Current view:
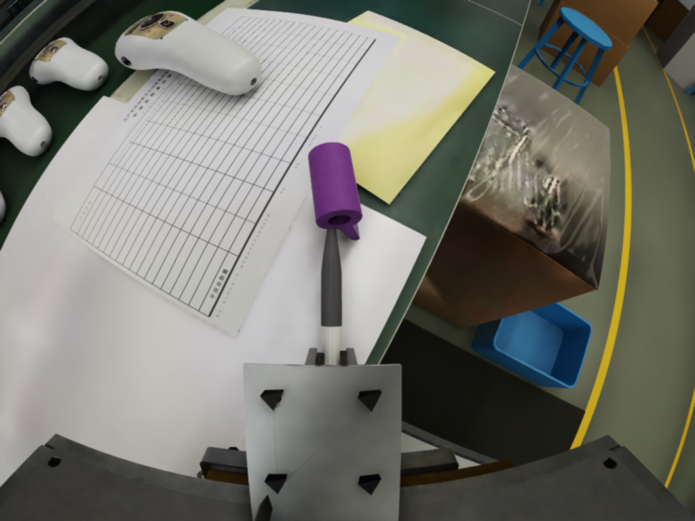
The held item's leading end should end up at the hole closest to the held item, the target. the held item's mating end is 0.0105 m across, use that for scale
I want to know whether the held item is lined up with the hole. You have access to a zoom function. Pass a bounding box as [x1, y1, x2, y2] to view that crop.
[280, 210, 390, 320]
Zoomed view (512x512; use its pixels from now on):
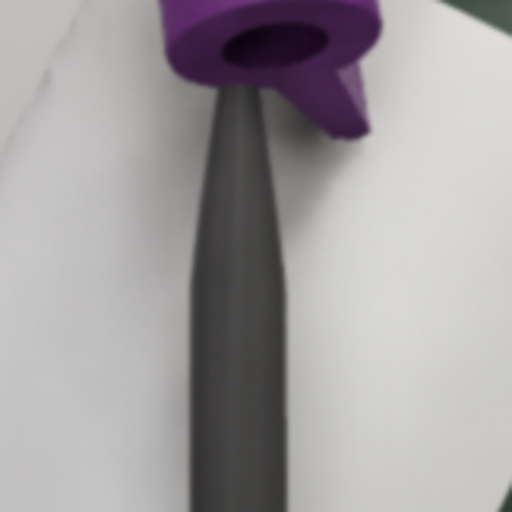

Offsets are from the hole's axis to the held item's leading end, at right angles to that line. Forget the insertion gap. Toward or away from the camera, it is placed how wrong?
Too far away from the camera

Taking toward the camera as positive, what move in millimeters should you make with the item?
2 mm

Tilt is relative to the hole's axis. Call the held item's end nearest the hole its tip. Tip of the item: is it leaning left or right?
Right.

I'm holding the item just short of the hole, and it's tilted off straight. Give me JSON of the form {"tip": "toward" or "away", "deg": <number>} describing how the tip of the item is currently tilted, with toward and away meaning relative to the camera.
{"tip": "toward", "deg": 12}

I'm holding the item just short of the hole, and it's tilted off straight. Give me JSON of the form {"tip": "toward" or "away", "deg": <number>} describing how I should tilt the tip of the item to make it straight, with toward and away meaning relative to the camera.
{"tip": "away", "deg": 12}
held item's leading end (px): (238, 84)
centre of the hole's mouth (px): (274, 46)
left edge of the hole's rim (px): (220, 54)
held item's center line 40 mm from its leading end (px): (238, 453)
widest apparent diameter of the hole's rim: 109 px
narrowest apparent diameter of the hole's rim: 44 px
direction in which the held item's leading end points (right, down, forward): [0.00, -1.00, 0.08]
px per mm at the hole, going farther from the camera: 3.7
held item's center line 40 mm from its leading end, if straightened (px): (291, 446)
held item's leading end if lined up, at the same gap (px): (279, 72)
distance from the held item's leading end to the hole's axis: 0.5 cm
